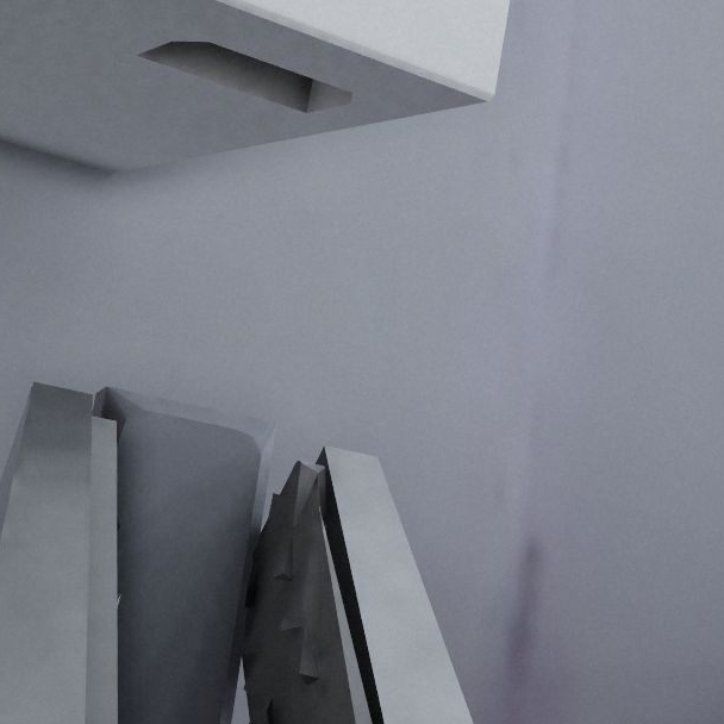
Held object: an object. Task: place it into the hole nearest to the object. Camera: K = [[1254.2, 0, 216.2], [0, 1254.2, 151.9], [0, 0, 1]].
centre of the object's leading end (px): (188, 406)
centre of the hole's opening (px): (252, 77)
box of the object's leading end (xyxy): [98, 386, 274, 427]
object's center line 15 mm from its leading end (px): (153, 603)
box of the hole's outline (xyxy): [141, 41, 352, 112]
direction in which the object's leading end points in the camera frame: [0.17, -0.93, 0.34]
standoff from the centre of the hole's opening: 28.2 mm
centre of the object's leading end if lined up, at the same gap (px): (185, 405)
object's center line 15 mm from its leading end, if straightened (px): (149, 600)
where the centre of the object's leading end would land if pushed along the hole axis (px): (256, 72)
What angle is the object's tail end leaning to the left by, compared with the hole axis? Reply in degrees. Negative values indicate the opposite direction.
-1
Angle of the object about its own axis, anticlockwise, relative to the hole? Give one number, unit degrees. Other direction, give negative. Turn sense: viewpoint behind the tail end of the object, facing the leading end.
+14
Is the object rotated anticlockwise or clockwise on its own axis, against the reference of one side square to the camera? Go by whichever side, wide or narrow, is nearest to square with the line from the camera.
clockwise
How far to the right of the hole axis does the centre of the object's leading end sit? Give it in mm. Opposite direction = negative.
+0.3
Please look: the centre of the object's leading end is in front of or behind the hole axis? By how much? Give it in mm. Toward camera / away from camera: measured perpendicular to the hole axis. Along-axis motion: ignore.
1.7 mm in front
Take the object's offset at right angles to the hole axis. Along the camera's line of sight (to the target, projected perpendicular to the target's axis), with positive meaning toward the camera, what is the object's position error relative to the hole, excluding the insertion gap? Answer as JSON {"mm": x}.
{"mm": 1.7}
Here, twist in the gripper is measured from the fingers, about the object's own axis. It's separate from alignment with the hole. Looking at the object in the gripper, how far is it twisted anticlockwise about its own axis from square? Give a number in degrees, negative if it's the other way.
+1
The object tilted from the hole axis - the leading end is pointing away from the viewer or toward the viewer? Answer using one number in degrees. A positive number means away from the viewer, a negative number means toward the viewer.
+8
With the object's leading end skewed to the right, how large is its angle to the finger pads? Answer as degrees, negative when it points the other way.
0
